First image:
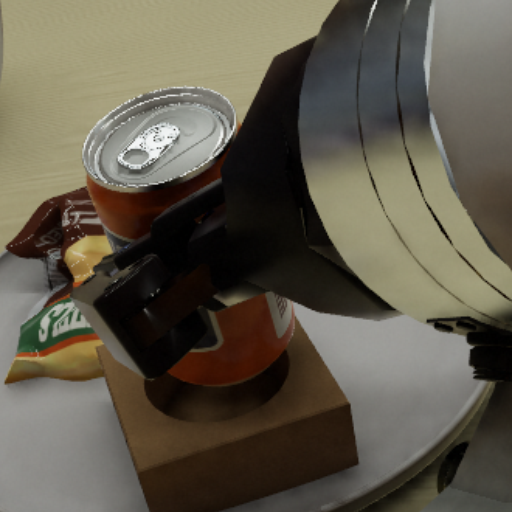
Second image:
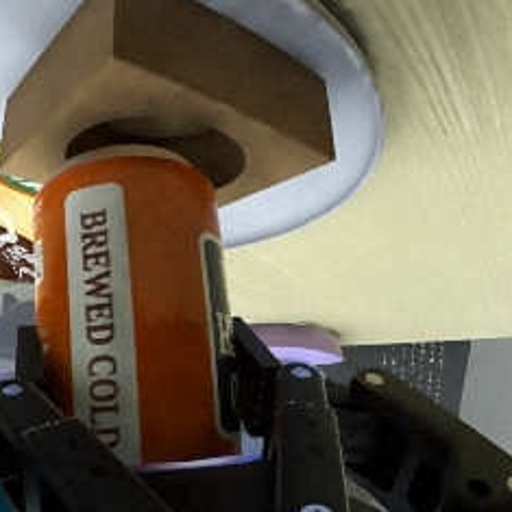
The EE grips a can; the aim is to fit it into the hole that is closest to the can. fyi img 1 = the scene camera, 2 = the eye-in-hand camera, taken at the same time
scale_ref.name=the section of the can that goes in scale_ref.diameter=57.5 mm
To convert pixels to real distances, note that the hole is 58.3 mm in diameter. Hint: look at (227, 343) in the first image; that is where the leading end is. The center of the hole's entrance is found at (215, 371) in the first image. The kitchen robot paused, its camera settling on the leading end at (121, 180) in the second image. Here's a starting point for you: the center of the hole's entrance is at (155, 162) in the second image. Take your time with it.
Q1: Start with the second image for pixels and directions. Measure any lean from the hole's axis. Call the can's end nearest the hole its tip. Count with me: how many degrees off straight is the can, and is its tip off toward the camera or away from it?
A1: 3 degrees, away from the camera.
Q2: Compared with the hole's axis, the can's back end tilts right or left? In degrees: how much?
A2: 8 degrees right
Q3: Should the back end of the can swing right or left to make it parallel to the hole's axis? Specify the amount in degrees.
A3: 8 degrees left
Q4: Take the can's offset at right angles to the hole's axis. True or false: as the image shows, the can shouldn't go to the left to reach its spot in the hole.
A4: True
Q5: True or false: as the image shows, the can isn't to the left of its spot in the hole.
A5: False
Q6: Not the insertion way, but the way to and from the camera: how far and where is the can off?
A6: 1.6 mm too far from the camera
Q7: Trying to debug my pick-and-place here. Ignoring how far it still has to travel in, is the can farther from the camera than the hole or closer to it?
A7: Farther
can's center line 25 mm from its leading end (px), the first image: (212, 299)
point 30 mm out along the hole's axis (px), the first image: (201, 312)
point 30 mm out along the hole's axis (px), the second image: (152, 250)
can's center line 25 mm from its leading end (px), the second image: (128, 252)
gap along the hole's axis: 6.2 mm
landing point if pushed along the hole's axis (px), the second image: (122, 163)
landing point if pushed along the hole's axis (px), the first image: (229, 354)
